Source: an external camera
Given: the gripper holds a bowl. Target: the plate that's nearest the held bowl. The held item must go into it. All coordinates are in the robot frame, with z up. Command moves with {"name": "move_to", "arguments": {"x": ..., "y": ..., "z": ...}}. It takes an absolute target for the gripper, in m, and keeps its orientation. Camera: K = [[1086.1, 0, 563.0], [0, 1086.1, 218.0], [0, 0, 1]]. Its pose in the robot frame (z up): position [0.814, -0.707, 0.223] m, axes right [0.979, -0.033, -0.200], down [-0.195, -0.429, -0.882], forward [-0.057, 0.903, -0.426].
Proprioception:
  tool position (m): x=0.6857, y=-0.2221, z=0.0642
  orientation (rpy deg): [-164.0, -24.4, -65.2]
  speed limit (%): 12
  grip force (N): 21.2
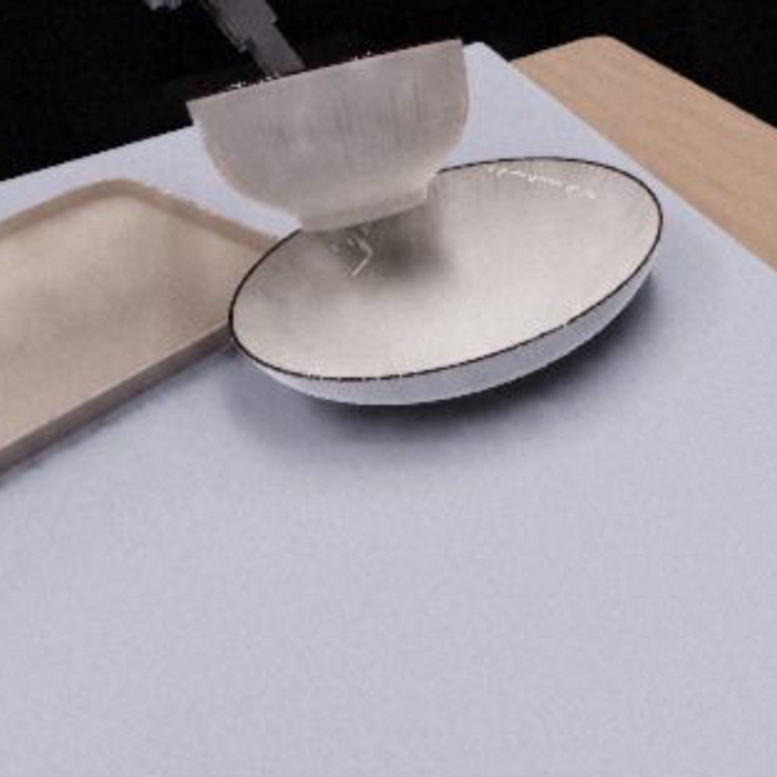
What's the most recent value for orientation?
[-164.0, -24.4, -65.2]
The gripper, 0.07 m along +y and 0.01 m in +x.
{"name": "move_to", "arguments": {"x": 0.6957, "y": -0.1521, "z": 0.0642}}
